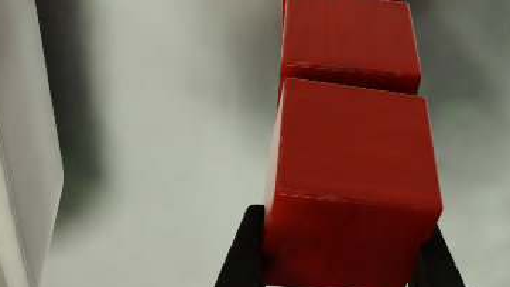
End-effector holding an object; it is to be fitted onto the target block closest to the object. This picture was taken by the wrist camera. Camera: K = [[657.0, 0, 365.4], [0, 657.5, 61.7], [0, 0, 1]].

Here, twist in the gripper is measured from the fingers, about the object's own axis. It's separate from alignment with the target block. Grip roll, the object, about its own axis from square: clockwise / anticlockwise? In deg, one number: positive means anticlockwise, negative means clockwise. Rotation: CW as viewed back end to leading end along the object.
-10

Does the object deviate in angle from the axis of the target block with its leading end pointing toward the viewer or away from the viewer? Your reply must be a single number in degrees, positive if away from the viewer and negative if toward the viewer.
-4

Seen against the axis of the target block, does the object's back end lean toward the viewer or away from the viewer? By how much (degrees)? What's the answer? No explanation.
4 degrees away

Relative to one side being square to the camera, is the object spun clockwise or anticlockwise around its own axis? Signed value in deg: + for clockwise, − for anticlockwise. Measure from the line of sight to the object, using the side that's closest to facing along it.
12

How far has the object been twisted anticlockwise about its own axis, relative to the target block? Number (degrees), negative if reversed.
-4

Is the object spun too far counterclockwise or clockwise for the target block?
Clockwise

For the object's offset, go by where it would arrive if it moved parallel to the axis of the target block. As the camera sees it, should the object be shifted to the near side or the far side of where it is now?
the near side

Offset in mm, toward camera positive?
-1.6 mm
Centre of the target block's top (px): (343,121)
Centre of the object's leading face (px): (342,134)
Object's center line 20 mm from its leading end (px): (344,204)
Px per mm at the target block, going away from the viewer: 3.2
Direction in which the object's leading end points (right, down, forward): [-0.04, -0.65, 0.76]
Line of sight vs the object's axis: 47 degrees
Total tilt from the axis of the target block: 4 degrees
